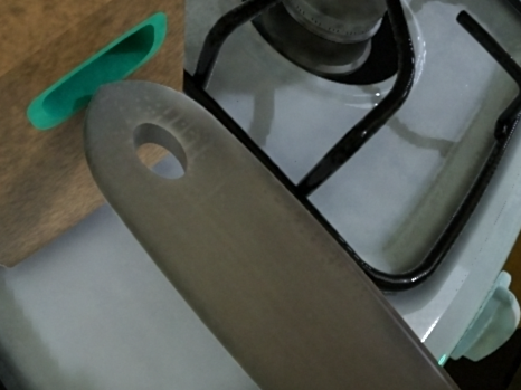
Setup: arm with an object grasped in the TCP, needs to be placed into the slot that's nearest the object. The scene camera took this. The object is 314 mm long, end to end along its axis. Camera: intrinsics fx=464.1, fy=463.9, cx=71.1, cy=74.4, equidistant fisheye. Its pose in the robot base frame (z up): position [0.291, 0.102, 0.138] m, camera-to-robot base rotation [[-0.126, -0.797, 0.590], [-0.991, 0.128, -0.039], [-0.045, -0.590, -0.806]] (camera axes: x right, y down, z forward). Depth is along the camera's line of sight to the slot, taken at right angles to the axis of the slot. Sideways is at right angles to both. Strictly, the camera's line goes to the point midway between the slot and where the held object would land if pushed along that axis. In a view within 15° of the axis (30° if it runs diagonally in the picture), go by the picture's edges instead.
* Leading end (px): (103, 95)
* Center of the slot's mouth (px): (102, 73)
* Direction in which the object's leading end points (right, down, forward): [-0.56, -0.64, 0.53]
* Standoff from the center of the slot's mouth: 1.3 mm
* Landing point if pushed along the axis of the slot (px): (99, 90)
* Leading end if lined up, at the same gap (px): (106, 78)
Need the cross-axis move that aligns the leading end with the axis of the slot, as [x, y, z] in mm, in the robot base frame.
[0.3, -0.5, 5.0]
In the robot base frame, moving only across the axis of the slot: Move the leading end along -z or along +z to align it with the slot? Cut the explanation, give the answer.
+z
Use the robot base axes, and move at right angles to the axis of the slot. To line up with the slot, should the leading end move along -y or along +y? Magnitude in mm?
-y, 0.5 mm
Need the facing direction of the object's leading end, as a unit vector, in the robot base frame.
[0.89, 0.45, -0.02]
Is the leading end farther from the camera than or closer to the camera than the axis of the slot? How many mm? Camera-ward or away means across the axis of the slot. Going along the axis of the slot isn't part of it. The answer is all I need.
Farther, 4.4 mm
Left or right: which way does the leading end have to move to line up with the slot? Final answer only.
Right
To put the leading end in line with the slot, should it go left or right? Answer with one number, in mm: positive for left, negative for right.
-2.5
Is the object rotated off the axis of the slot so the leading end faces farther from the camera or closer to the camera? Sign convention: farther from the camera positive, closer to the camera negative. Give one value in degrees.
1
